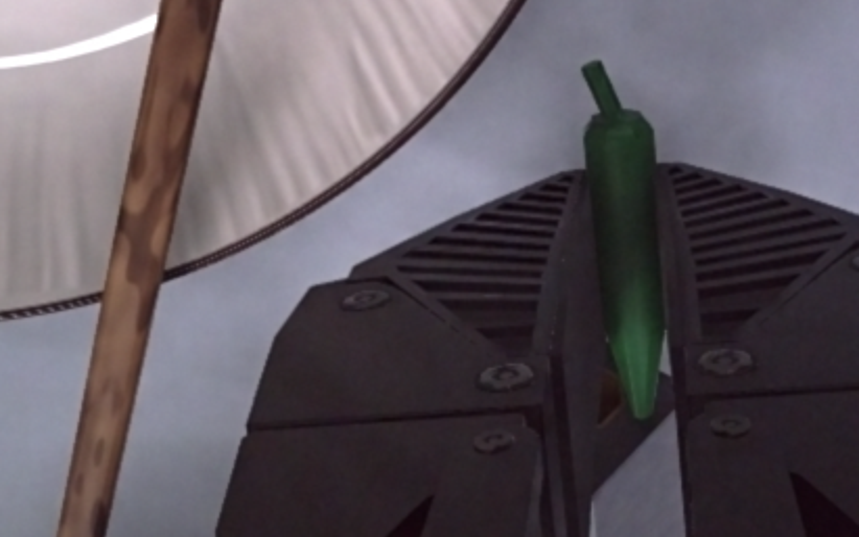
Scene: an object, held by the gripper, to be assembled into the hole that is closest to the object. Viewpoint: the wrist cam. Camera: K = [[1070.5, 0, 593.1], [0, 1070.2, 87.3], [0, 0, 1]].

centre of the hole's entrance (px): [580, 395]
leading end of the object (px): [642, 415]
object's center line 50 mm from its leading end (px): [615, 102]
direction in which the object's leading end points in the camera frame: [0.09, 0.96, 0.26]
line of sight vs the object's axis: 58°
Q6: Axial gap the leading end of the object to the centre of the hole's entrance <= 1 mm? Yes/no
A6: yes
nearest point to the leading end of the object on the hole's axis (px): [580, 392]
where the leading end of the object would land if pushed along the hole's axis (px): [643, 418]
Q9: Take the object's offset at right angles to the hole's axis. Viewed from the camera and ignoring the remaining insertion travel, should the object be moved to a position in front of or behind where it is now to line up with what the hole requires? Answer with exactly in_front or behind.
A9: behind
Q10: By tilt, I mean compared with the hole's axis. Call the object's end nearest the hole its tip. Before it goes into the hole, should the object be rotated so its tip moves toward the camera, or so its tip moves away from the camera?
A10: It should be rotated so its tip moves away from the camera.
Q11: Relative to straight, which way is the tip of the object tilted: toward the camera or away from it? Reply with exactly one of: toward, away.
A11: toward
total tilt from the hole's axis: 15°
